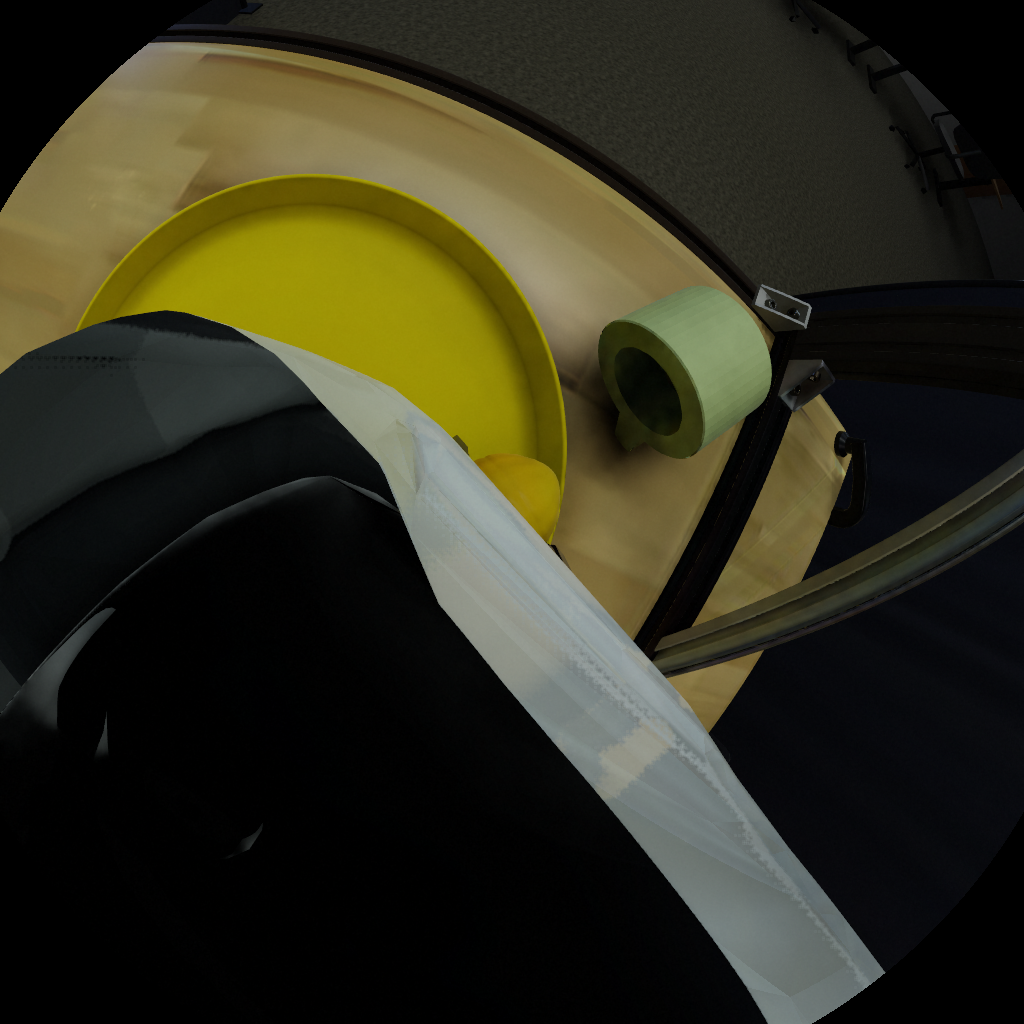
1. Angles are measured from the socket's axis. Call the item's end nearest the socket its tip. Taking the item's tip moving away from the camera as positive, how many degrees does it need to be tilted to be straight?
-2.7°

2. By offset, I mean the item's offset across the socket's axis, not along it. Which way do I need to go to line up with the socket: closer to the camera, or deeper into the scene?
Deeper into the scene.

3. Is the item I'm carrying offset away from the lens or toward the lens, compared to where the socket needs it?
It's offset toward the lens.

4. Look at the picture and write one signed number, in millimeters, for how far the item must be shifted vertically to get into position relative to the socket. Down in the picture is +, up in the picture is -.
-7.6 mm

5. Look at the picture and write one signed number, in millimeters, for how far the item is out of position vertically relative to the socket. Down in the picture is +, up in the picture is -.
+7.6 mm

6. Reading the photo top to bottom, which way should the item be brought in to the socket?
Toward the top
